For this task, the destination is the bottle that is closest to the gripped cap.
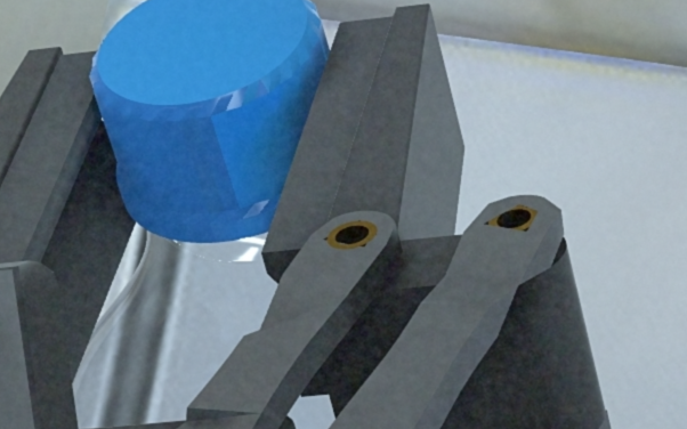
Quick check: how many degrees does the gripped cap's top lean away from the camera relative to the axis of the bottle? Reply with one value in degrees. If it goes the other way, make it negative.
1.5

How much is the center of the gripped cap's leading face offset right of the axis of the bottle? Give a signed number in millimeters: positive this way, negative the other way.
-0.4

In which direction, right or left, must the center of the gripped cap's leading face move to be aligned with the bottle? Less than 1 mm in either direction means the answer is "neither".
neither

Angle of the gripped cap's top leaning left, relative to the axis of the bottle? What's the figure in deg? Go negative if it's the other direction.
14.8

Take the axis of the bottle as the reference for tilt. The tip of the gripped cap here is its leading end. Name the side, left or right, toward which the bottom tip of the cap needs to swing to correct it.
left

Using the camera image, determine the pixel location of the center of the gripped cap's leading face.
(241, 164)

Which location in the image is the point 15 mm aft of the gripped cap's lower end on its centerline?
(213, 74)

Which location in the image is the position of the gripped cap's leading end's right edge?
(361, 140)

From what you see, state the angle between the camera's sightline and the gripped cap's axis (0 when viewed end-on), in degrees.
54.9

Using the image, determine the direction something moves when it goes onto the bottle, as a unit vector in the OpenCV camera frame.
[-0.02, 0.81, 0.59]

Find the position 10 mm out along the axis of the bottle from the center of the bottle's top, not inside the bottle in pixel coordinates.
(244, 139)

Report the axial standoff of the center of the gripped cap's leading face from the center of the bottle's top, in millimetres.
6.1

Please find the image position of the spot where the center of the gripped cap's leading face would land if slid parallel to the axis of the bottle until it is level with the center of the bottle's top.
(240, 201)
